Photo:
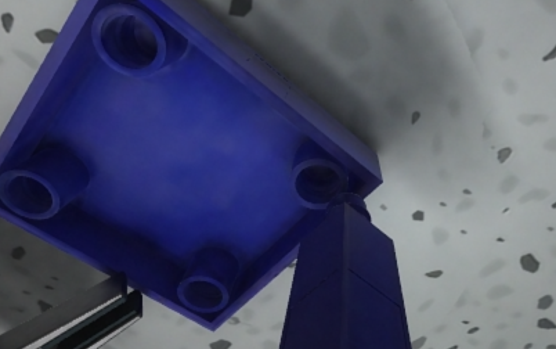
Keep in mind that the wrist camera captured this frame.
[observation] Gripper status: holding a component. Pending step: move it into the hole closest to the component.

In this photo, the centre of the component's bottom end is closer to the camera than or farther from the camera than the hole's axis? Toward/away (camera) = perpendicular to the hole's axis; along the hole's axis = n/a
Farther
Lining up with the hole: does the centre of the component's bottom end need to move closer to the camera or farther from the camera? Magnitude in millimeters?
Closer, 6.1 mm
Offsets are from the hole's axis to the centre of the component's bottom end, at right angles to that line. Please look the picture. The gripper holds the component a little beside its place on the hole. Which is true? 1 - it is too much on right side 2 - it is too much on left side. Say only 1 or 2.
1
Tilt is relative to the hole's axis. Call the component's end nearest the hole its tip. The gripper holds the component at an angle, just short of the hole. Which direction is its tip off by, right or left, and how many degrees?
Right, 2 degrees
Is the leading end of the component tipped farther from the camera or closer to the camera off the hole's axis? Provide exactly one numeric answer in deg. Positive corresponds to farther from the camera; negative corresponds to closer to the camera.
2
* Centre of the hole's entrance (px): [318, 185]
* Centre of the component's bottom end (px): [347, 208]
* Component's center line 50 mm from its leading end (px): [345, 283]
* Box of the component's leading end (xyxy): [327, 191, 366, 225]
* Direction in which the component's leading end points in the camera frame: [0.02, -0.37, 0.93]
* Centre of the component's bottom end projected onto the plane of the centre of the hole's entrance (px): [346, 195]
